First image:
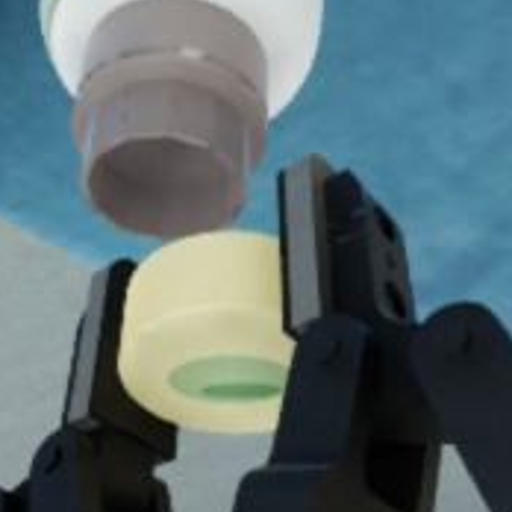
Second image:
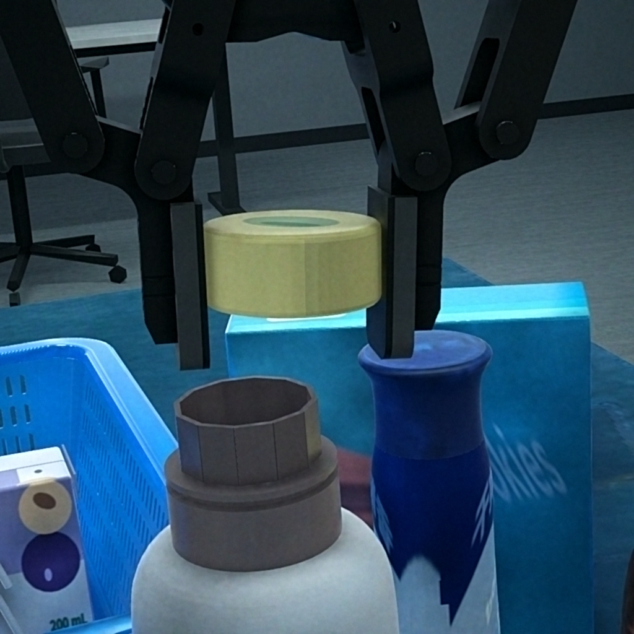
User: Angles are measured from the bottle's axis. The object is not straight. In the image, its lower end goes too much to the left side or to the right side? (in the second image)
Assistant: left
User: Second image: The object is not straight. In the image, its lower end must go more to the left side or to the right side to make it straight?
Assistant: right
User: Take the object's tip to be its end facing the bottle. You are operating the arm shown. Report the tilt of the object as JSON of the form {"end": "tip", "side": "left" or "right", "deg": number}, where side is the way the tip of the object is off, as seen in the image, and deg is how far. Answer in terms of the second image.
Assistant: {"end": "tip", "side": "left", "deg": 3}
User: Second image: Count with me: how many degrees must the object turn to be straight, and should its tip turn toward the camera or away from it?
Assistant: 4 degrees, away from the camera.
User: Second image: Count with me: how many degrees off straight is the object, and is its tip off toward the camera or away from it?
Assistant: 4 degrees, toward the camera.
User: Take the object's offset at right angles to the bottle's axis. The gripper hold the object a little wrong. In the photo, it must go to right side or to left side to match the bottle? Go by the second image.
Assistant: Left side
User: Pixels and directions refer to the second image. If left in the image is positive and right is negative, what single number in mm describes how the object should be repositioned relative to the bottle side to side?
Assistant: +12.9 mm
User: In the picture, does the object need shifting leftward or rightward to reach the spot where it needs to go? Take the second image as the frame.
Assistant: It needs shifting leftward.
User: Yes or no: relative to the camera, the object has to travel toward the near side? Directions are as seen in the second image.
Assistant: No
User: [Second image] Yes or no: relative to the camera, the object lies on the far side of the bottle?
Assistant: No
